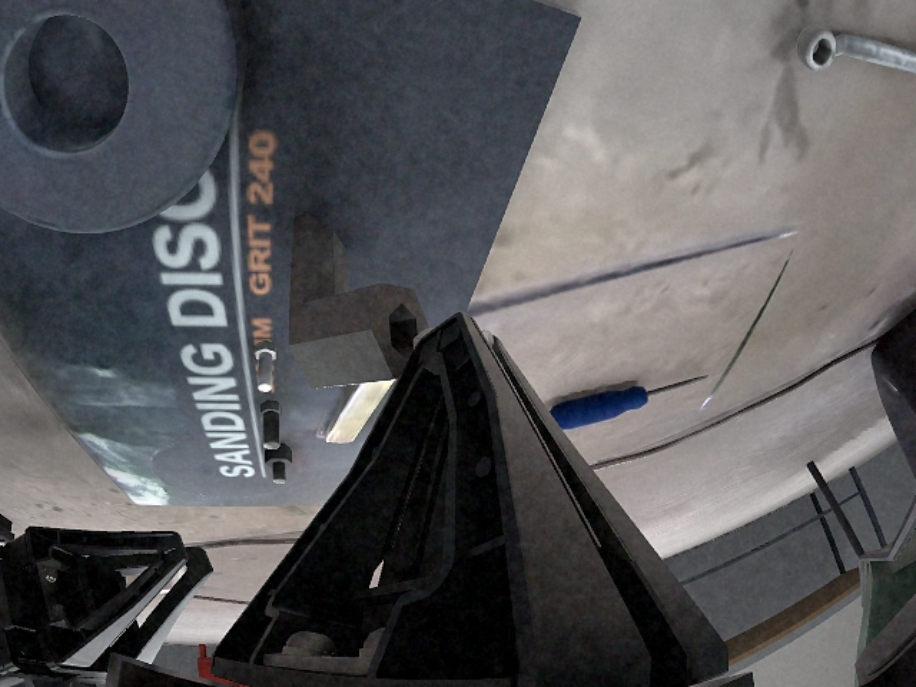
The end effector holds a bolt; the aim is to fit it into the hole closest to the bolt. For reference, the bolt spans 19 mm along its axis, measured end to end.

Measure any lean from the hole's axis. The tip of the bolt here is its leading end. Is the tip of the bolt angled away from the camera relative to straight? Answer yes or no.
yes
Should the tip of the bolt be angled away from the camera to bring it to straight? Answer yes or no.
no
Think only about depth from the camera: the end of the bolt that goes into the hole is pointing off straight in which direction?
Away from the camera
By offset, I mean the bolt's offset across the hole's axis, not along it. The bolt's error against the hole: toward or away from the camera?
Away
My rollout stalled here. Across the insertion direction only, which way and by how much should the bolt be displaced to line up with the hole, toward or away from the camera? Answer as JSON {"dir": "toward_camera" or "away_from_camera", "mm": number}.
{"dir": "toward_camera", "mm": 2}
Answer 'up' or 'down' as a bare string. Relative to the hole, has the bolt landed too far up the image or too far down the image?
down
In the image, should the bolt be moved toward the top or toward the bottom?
Top
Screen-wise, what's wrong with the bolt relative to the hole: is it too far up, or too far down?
It's too far down on the screen.
